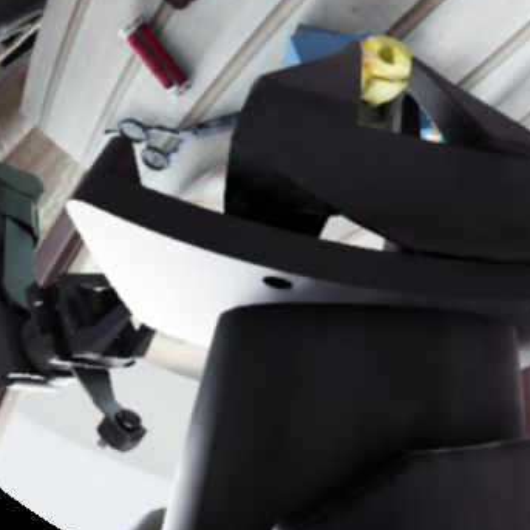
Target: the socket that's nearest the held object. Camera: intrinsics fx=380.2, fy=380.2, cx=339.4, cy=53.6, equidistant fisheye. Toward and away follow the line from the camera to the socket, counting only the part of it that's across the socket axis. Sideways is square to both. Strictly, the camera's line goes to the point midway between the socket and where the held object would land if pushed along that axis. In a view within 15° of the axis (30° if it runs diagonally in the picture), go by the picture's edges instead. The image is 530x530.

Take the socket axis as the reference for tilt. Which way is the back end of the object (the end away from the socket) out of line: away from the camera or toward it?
Toward it
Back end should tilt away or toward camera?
away
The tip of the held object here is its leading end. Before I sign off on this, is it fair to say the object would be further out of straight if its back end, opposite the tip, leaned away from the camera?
No
